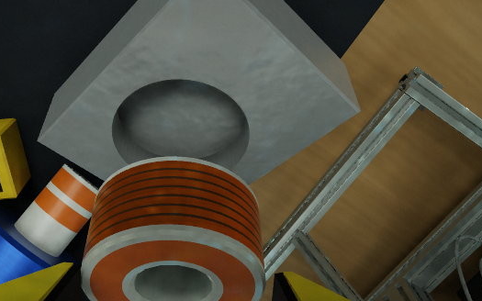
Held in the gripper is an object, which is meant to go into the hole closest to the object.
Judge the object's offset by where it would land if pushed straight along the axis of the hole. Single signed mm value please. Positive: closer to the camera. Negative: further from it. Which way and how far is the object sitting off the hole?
11.1

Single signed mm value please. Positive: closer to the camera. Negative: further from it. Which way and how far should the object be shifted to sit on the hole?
-11.1
